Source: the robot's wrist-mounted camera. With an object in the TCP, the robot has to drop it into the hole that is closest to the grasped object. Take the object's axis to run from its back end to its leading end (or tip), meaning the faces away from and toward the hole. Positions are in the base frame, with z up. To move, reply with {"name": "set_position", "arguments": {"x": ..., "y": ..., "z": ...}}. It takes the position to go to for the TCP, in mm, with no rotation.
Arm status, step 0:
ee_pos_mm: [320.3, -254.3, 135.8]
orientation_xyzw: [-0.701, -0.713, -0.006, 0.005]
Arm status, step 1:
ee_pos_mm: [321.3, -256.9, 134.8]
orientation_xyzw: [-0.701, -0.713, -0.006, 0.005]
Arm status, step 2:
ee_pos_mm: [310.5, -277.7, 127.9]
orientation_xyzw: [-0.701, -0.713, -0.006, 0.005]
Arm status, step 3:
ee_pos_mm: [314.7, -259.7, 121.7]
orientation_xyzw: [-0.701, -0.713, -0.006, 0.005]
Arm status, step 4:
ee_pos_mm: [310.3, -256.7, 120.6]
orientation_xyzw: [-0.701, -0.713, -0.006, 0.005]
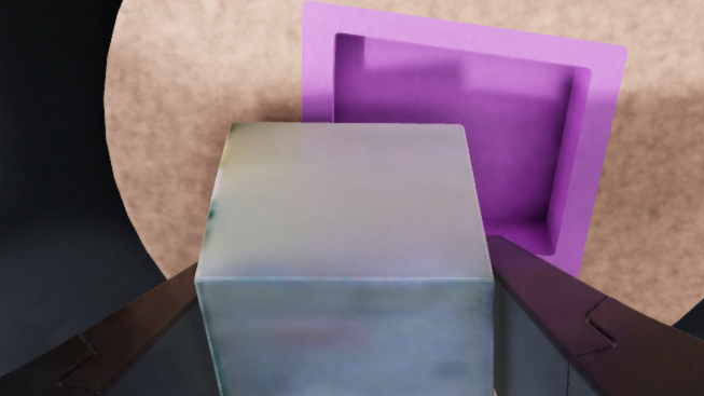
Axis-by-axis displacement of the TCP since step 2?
[-0.2, 21.0, -7.3]
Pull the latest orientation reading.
[-0.701, -0.713, -0.006, 0.005]
